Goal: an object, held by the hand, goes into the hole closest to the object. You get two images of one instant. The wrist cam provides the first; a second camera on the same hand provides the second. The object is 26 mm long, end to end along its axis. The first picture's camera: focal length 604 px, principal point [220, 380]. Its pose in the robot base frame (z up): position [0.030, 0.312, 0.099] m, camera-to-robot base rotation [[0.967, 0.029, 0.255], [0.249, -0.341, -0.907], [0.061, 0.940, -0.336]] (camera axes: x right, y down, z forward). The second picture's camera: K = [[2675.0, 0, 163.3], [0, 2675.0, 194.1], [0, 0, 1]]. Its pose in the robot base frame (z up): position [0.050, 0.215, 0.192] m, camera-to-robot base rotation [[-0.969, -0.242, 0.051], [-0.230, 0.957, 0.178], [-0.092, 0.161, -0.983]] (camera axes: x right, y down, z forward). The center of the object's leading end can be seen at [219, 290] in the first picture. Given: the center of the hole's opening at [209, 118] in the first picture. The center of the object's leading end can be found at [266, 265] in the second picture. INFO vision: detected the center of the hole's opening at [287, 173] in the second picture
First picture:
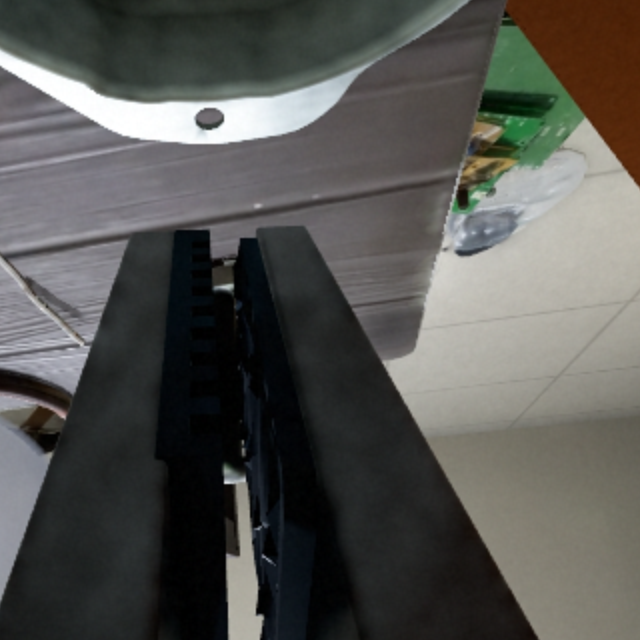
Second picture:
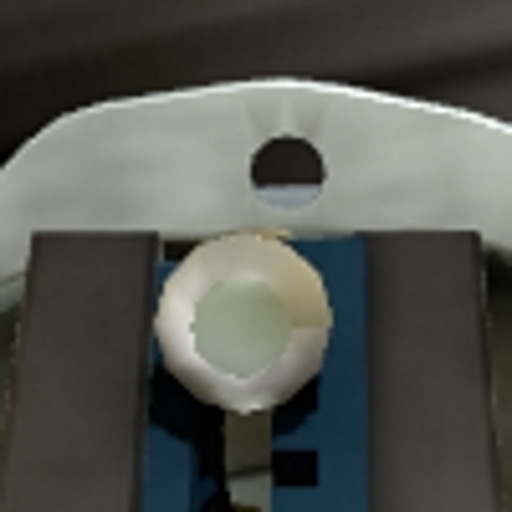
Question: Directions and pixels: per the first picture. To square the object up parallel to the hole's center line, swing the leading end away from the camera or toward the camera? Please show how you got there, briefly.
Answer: Leading end at [219, 290]
20 mm back along its center line: [225, 434]
If it were straight, that would be at [228, 431]
The difference has a component of 3.5 px away from the camera
At about 1.98 px/mm, that's 3.5 / 1.98 = 1.8 mm
Its rear end leans asin(1.8 / 20) = 5° that way, so its leading end points toward the camera
Answer: Away

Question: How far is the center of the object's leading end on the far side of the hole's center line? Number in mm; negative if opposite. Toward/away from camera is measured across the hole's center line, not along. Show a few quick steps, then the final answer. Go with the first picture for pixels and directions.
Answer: Leading end at [219, 290], hole at [209, 118]
Gap along the axis ≈ 29.9 mm
Pushed straight in, it lands at [207, 118]
Its miss has a component of 0.5 px toward the camera
Scale that way ≈ 4.82 px/mm
Offset = 0.5 / 4.82 = 0.1 mm
Answer: -0.1

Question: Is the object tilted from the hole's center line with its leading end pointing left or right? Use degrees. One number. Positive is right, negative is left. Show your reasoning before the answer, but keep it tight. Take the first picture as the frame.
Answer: Leading end at [219, 290]
20 mm back along its center line: [225, 434]
If it were straight, that would be at [228, 431]
The difference has a component of 3.0 px left
At about 7.81 px/mm, that's 3.0 / 7.81 = 0.4 mm
Its rear end leans asin(0.4 / 20) = 1° that way, so its leading end points right
Answer: 1

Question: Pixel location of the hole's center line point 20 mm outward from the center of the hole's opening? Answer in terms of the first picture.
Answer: [217, 229]

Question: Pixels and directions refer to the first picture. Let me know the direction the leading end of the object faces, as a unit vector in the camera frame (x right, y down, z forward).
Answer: [-0.04, -0.97, 0.25]

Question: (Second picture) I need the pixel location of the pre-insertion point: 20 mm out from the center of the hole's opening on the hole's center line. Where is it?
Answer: [270, 229]

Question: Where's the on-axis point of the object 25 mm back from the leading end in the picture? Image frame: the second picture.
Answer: [243, 324]

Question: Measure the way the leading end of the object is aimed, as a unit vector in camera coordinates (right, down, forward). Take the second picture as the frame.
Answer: [0.08, -0.07, 0.99]

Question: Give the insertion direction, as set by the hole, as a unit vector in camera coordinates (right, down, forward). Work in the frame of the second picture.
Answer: [0.09, -0.16, 0.98]

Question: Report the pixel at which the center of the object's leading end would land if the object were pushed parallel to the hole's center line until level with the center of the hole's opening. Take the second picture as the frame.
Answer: [292, 174]

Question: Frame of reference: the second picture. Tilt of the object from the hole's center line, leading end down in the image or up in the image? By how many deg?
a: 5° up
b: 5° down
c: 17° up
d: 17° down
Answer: b

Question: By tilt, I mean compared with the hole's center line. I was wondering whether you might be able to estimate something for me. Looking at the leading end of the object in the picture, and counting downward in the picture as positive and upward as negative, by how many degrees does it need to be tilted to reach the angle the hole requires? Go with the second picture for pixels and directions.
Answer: -5°

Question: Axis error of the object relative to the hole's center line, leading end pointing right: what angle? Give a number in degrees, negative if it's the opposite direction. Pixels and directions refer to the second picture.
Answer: -1
